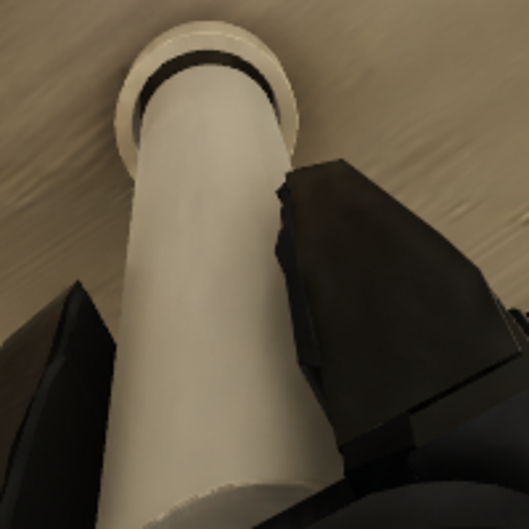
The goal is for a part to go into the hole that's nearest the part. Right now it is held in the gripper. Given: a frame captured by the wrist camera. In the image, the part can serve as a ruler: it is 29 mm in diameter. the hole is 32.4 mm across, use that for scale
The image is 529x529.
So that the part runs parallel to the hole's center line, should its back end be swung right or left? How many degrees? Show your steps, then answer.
Leading end at (208, 128)
50 mm back along its center line: (225, 291)
If it were straight, that would be at (210, 248)
The difference has a component of 15.3 px right
At about 7.06 px/mm, that's 15.3 / 7.06 = 2.2 mm
Its back end leans asin(2.2 / 50) = 3° that way, so its leading end points left
So: left, 3°
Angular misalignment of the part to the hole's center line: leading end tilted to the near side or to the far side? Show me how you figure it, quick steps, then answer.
If it were straight, the part would be seen about 19° from end-on
It's seen about 26° from end-on
Its back end leans 26 - 19 = 7° to the far side, so its leading end points to the near side
So: near side
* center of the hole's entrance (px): (206, 123)
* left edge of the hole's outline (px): (132, 124)
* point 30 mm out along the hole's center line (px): (206, 180)
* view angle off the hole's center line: 18°
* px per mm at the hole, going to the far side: 4.5
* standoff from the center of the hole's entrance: 3.4 mm
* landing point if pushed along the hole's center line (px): (208, 123)
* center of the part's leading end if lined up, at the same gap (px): (206, 128)
